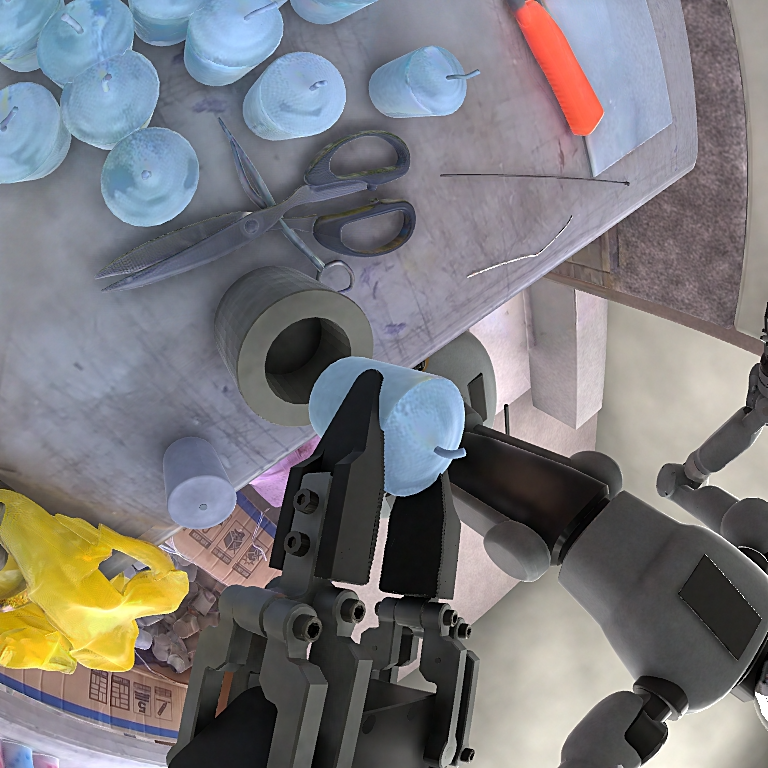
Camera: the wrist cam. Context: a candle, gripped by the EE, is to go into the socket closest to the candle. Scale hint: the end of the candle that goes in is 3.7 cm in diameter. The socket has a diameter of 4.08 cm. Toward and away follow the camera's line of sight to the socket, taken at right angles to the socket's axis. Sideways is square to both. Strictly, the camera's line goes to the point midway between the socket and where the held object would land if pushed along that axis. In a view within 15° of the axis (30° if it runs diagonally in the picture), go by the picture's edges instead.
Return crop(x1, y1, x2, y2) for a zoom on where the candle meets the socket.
crop(180, 210, 550, 580)
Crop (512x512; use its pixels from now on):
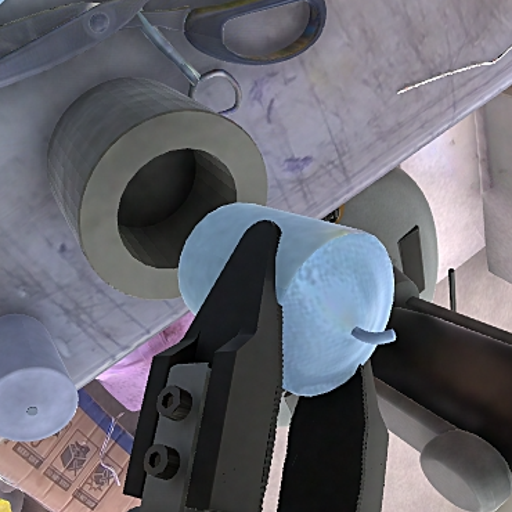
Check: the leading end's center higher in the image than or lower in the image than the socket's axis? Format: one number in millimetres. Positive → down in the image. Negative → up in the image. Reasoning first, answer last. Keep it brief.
Leading end at [229, 263], socket at [179, 211]
Gap along the axis ≈ 34.8 mm
Pushed straight in, it lands at [178, 212]
Its miss has a component of 1.1 px down in the image
Scale that way ≈ 3.19 px/mm
Offset = 1.1 / 3.19 = 0.3 mm
Answer: +0.3
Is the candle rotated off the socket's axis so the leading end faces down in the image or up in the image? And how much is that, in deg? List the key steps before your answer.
Leading end at [229, 263]
50 mm back along its center line: [372, 333]
If it were straight, that would be at [345, 375]
The difference has a component of 48.7 px up in the image
At about 4.95 px/mm, that's 48.7 / 4.95 = 9.8 mm
Its back end leans asin(9.8 / 50) = 11° that way, so its leading end points down in the image
Answer: Down, 11 degrees
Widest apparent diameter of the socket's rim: 131 px
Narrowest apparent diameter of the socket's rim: 109 px
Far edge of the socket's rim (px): [215, 247]
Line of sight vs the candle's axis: 40 degrees
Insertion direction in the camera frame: [-0.53, -0.43, 0.73]
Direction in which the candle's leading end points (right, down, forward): [-0.64, -0.26, 0.72]
